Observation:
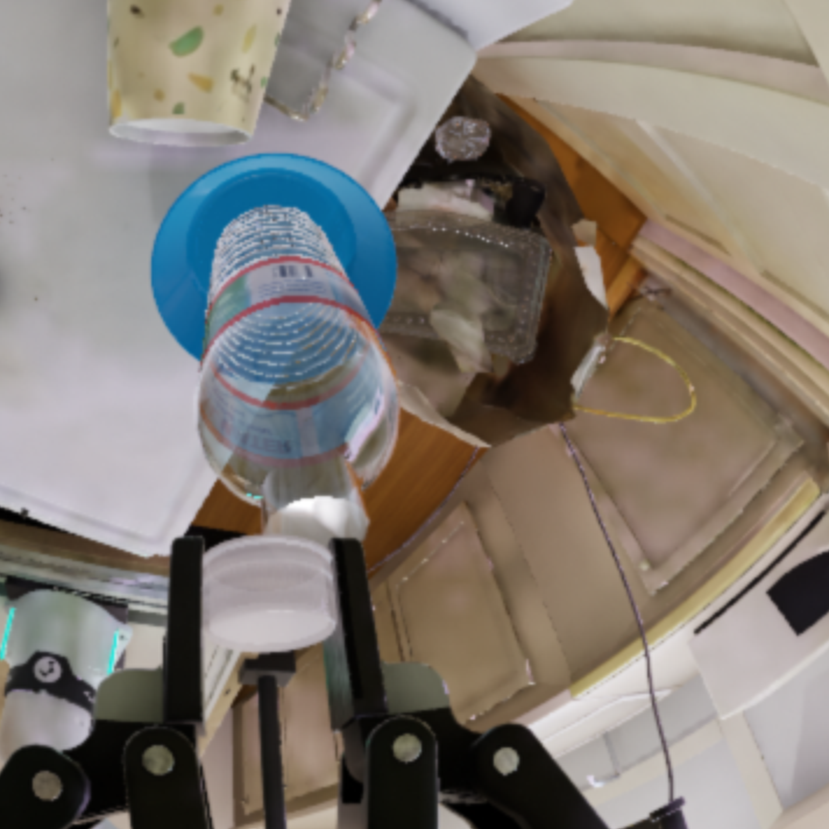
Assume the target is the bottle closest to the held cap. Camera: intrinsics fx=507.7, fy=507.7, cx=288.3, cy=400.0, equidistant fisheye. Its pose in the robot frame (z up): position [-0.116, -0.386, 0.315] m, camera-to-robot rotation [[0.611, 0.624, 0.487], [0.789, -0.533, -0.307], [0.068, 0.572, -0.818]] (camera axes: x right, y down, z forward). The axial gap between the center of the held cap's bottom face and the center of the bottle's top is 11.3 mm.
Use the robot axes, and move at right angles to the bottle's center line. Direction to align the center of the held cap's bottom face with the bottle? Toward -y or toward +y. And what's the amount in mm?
8 mm +y
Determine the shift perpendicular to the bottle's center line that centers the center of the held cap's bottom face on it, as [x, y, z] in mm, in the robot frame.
[9.8, 7.6, 0.0]
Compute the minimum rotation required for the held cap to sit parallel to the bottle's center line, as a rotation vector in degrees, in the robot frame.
[-5, -8, 0]
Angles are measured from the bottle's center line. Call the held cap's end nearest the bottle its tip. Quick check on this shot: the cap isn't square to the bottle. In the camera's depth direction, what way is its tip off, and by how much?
Toward the camera, 9.4°
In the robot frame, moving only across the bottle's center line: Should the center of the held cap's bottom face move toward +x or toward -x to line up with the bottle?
+x
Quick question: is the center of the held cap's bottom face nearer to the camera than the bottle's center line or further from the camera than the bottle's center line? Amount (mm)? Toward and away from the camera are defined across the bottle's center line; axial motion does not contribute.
4 mm nearer
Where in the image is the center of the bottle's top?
(316, 533)
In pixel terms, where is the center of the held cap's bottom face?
(265, 568)
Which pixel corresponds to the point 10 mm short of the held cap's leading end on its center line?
(268, 611)
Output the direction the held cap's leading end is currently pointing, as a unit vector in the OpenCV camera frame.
[-0.08, -0.70, 0.71]
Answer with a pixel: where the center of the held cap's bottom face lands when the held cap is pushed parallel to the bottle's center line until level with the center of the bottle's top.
(264, 527)
